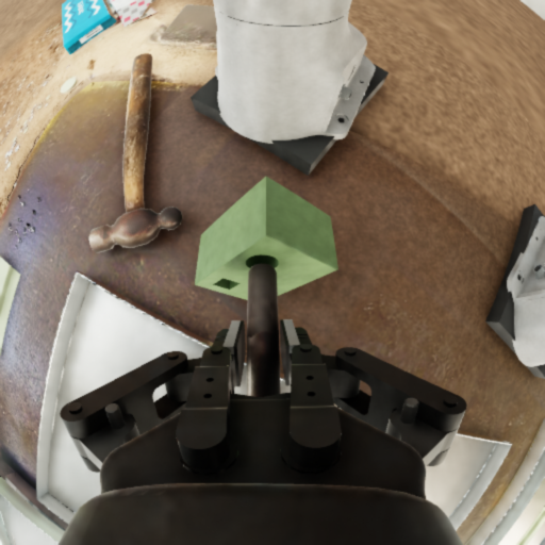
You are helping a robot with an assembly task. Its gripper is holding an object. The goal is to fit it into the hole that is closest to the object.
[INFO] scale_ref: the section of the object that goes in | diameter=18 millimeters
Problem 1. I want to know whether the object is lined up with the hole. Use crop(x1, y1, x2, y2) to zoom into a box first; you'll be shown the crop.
crop(180, 250, 320, 390)
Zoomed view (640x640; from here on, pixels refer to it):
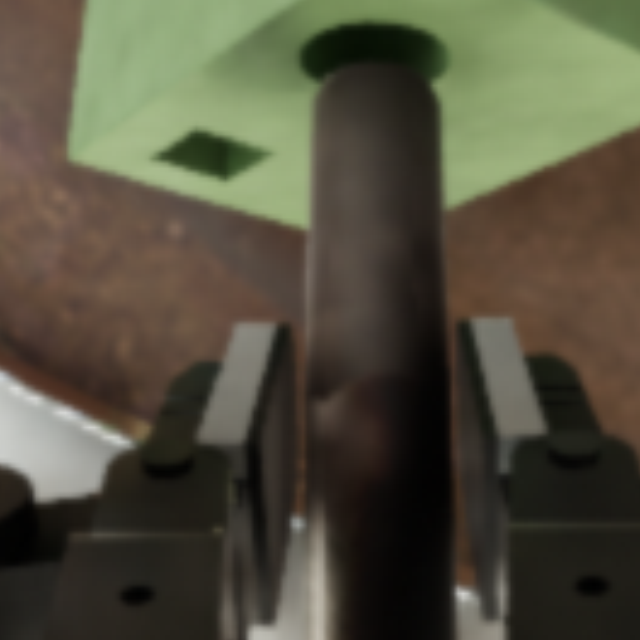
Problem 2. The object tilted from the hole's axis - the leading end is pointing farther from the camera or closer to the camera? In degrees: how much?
1° farther
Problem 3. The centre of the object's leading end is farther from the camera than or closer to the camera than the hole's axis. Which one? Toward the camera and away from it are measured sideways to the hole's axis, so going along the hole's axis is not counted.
Farther
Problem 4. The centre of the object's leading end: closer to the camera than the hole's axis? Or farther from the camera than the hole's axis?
Farther
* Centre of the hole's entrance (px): [374, 60]
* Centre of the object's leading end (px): [376, 87]
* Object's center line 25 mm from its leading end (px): [376, 258]
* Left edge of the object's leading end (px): [316, 87]
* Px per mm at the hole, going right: 7.3
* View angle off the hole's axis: 62°
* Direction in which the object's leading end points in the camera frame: [-0.02, -0.89, 0.45]
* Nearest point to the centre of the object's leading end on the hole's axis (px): [374, 76]
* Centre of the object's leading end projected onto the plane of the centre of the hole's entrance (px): [376, 71]
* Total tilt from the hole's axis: 1°
